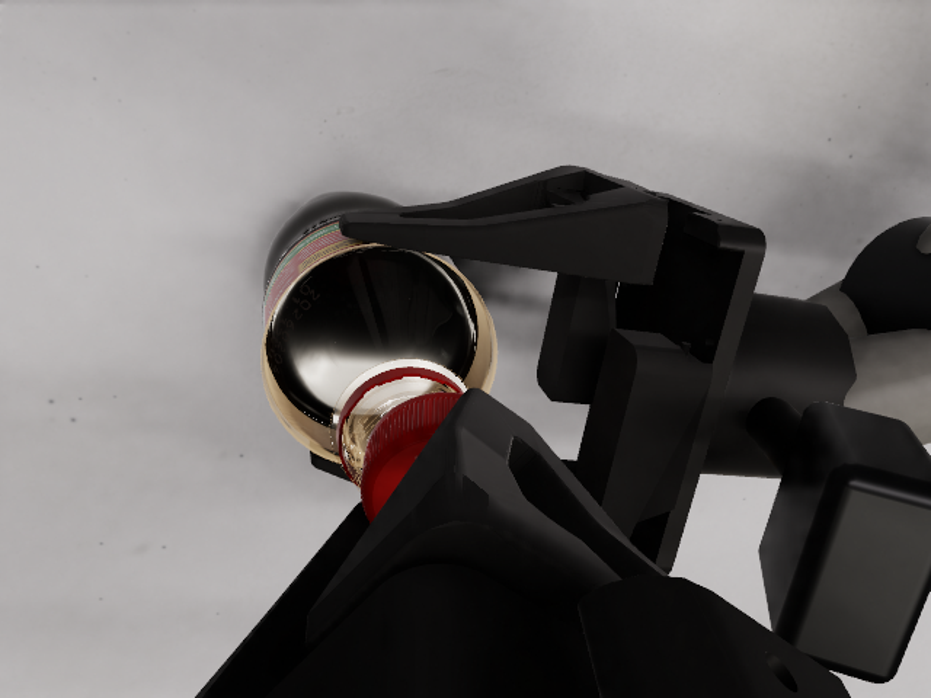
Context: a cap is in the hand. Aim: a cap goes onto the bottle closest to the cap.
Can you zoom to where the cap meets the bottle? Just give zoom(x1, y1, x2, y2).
zoom(290, 270, 570, 550)
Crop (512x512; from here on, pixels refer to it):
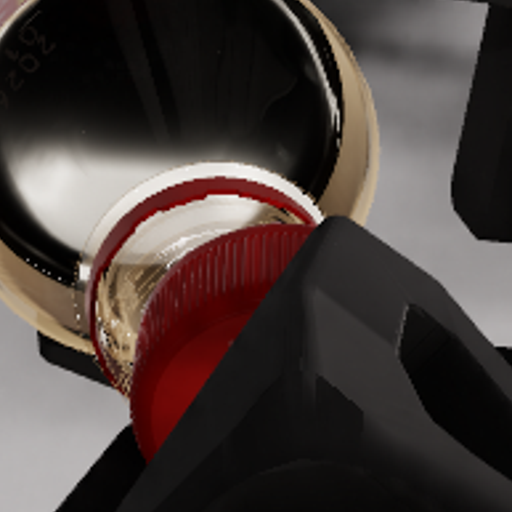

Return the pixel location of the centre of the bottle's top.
(234, 357)

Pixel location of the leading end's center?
(283, 347)

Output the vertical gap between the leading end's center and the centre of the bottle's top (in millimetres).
9.7 mm

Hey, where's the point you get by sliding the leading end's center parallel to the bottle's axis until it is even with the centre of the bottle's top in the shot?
(266, 305)

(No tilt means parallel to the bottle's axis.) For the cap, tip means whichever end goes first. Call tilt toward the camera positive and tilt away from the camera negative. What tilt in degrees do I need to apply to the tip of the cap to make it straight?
-2°

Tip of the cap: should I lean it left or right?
Left.

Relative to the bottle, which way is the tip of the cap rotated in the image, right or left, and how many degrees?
Right, 12 degrees

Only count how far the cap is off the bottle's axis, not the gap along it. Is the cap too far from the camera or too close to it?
Too close to the camera, by 4.5 mm.
